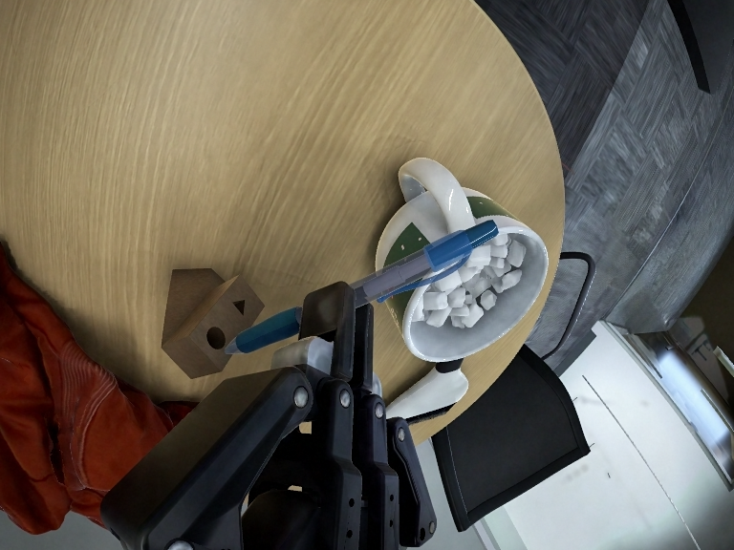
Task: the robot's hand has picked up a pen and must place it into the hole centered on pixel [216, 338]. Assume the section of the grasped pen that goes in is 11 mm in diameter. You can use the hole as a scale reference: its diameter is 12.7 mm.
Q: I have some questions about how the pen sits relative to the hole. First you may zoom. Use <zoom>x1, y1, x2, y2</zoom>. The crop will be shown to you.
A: <zoom>170, 310, 270, 410</zoom>
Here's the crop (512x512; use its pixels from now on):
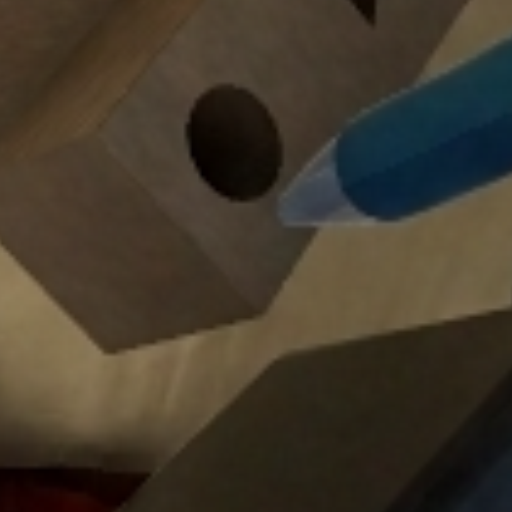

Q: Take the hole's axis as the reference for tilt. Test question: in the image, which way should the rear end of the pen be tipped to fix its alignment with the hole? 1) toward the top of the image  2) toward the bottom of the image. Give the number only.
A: 2

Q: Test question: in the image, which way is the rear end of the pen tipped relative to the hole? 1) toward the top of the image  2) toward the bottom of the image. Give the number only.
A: 1

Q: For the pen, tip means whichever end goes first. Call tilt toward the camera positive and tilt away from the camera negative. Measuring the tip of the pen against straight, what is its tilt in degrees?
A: +4°

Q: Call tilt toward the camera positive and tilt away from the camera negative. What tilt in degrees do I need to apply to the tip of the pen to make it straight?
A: -4°

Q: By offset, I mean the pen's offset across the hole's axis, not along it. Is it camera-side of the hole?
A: Yes.

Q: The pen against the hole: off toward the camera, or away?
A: toward the camera
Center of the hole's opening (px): (235, 142)
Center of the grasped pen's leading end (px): (280, 214)
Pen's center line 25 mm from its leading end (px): (446, 139)
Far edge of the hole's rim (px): (277, 128)
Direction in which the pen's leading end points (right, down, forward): [-0.85, 0.40, 0.34]
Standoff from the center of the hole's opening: 11.5 mm
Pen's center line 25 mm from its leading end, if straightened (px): (439, 161)
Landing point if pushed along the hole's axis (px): (217, 234)
